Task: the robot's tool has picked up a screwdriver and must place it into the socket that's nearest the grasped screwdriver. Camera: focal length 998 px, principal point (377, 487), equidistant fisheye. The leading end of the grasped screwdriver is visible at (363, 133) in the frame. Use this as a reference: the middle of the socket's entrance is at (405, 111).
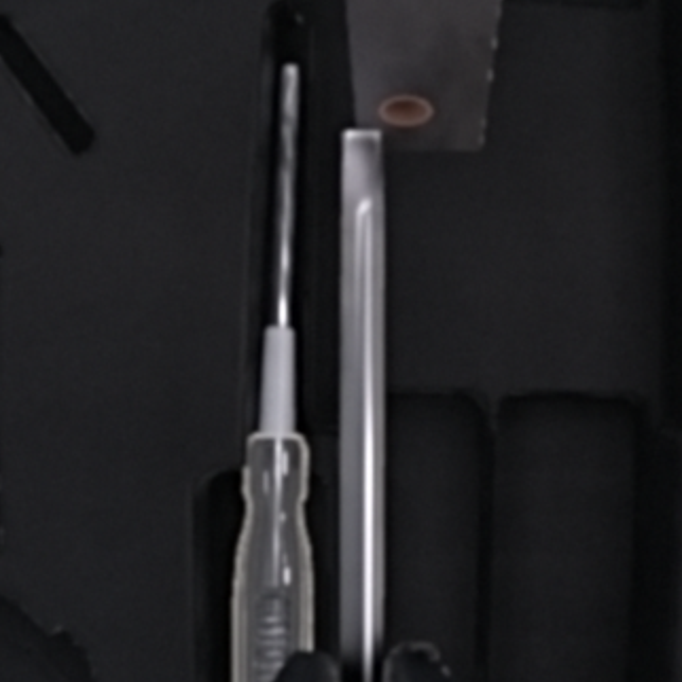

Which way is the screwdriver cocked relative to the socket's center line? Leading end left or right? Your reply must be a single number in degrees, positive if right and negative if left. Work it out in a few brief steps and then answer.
Leading end at (363, 133)
50 mm back along its center line: (361, 525)
If it were straight, that would be at (358, 519)
The difference has a component of 1.7 px right
At about 8.53 px/mm, that's 1.7 / 8.53 = 0.2 mm
Its tail end leans asin(0.2 / 50) = 0° that way
So: 0
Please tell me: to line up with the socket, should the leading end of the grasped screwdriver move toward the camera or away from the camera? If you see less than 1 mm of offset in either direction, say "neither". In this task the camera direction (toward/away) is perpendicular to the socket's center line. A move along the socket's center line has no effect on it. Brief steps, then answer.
Leading end at (363, 133), socket at (405, 111)
Gap along the axis ≈ 0.5 mm
Pushed straight in, it lands at (363, 130)
Its miss has a component of 19.2 px away from the camera
Scale that way ≈ 4.17 px/mm
Offset = 19.2 / 4.17 = 4.6 mm
So: toward
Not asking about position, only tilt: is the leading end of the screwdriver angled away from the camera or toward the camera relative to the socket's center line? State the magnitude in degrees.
toward, 10°
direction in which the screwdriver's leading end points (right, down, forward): [0.00, -1.00, 0.03]
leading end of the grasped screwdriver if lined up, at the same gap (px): (405, 114)
